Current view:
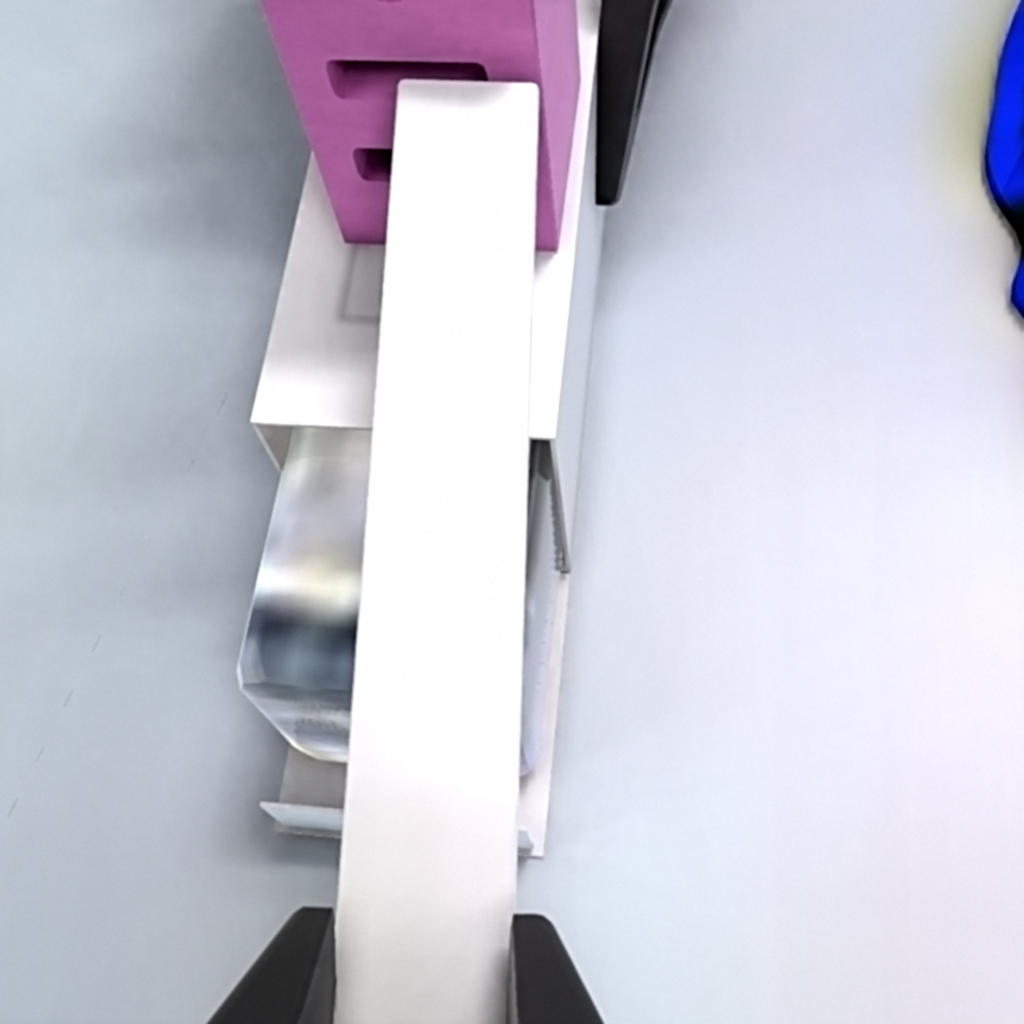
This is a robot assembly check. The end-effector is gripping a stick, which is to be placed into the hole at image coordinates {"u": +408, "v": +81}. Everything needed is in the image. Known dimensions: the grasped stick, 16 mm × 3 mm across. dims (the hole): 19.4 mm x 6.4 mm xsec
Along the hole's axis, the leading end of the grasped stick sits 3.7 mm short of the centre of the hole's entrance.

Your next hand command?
Tilt the stick's back end 6° left and 4° towards the camera, pivoting on its leading end. Twist it 6° counterclockwise, as seen from its back end. Shift the stick 7.0 mm left and 5.2 mm away from the camera. Then push it straight in.
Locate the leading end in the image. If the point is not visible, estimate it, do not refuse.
[468, 88]
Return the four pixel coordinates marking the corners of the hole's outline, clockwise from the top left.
[322, 59], [485, 62], [491, 103], [335, 99]
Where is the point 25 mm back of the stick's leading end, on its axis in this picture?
[459, 280]
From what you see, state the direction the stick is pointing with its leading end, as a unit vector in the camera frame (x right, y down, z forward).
[0.03, -0.94, 0.33]
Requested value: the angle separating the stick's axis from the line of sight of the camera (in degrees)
52
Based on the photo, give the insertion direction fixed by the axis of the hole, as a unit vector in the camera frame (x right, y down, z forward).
[0.12, -0.90, 0.42]
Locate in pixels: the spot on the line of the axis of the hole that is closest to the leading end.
[403, 105]
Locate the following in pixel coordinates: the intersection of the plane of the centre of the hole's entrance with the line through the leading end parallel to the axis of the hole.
[473, 63]
